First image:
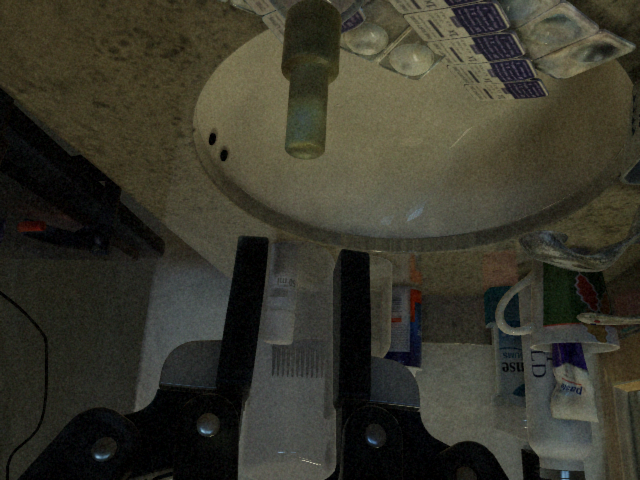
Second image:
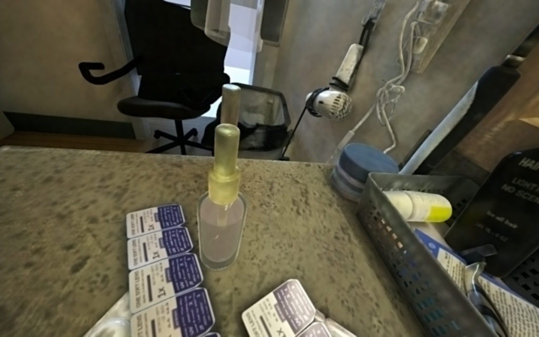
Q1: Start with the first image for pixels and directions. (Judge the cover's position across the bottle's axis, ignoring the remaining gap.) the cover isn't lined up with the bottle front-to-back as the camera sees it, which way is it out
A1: forward, toward the camera
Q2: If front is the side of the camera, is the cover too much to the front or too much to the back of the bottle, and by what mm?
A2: Too much to the front, 3 mm.
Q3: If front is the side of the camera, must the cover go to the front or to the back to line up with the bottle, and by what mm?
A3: To the back, 3 mm.
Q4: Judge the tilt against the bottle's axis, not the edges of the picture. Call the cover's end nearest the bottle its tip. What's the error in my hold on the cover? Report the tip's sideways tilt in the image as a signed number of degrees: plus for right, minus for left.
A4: -2°
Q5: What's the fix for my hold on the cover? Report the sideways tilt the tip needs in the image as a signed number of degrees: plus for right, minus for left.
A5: 2°
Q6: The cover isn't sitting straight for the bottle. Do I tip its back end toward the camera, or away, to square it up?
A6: Away
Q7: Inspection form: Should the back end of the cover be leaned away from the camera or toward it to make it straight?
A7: The back end should be leaned 21° away from the camera.
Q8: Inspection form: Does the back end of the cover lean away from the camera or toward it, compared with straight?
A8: The back end leans 21° toward the camera.
